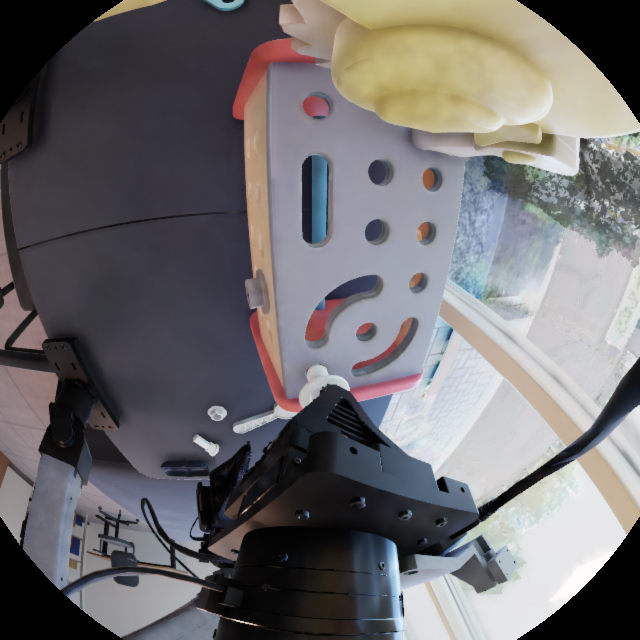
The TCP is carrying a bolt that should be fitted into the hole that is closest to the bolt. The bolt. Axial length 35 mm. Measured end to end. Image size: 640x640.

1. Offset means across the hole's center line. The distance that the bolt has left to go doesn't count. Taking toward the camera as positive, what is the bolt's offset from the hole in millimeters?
1.8 mm

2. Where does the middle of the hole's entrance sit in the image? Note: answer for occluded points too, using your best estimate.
[316, 372]

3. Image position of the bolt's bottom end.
[316, 371]

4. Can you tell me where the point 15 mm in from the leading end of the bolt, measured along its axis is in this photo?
[321, 385]

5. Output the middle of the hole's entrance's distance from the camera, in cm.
19.0 cm

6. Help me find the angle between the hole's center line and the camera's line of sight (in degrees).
45 degrees

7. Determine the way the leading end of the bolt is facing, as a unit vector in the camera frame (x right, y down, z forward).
[-0.24, -0.51, 0.83]

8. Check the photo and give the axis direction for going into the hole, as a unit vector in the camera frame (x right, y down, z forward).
[-0.25, -0.52, 0.82]

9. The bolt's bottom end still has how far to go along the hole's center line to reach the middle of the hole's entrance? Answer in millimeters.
0.6 mm

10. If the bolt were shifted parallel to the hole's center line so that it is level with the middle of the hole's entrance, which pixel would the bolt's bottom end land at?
[315, 370]

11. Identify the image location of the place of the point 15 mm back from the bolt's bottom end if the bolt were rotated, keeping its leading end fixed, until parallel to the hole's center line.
[321, 385]

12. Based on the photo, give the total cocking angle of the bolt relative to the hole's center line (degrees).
1 degree
